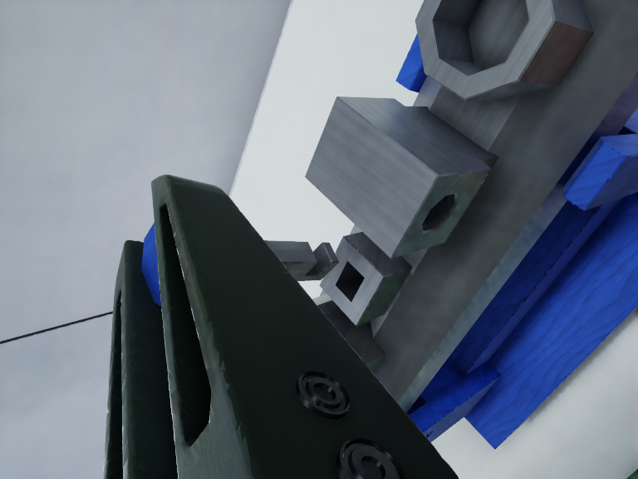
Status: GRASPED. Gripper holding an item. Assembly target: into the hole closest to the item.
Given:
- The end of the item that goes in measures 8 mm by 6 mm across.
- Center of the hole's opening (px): (349, 281)
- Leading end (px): (325, 261)
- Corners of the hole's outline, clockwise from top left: (347, 260), (364, 278), (351, 302), (335, 285)
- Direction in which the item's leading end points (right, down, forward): [0.73, 0.03, 0.68]
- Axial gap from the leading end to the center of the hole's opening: 9.4 mm
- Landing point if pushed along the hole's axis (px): (351, 254)
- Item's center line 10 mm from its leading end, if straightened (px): (294, 270)
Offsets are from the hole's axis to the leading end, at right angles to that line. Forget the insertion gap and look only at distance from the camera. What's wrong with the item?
Too close to the camera.
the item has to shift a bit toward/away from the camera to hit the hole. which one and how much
away, 3.6 mm
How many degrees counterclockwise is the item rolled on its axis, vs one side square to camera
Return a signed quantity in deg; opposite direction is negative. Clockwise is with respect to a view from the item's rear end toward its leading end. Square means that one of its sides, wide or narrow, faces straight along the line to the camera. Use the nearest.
+34.0
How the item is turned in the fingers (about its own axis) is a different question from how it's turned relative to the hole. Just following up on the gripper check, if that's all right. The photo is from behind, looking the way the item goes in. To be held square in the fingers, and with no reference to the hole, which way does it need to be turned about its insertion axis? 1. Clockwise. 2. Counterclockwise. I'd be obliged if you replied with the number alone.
2
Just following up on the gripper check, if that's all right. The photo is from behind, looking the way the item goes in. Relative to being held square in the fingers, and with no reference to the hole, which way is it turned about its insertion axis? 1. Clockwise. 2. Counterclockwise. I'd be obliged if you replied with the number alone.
1
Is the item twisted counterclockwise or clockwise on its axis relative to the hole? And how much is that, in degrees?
Clockwise, 14.7°
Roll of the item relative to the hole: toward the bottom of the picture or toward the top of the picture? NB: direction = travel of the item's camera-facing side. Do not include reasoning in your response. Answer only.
Down
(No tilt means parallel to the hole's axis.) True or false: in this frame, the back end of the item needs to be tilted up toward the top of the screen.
False
